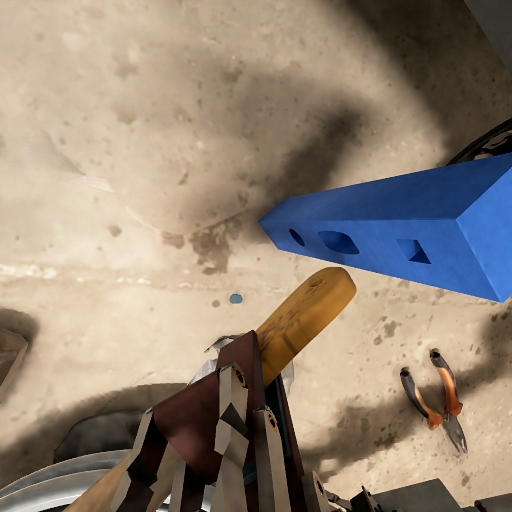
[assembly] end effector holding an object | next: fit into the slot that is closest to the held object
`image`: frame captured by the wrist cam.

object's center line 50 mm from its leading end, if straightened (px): (279, 330)
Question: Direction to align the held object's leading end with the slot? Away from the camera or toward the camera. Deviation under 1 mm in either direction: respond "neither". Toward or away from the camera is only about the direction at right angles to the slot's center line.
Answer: toward
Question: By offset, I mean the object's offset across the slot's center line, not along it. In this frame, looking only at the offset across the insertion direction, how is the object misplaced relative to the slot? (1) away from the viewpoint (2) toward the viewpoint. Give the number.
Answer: 1
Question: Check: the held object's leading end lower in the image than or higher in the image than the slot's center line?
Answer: lower
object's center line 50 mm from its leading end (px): (286, 330)
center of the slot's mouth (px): (337, 242)
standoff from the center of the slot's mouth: 11 mm
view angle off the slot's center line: 68.8°
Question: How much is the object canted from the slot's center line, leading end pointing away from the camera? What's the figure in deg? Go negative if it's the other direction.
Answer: 15.8
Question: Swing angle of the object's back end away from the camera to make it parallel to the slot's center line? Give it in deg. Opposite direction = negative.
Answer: 15.8
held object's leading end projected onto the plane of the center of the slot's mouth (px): (353, 264)
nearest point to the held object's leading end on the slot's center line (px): (323, 253)
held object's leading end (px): (340, 275)
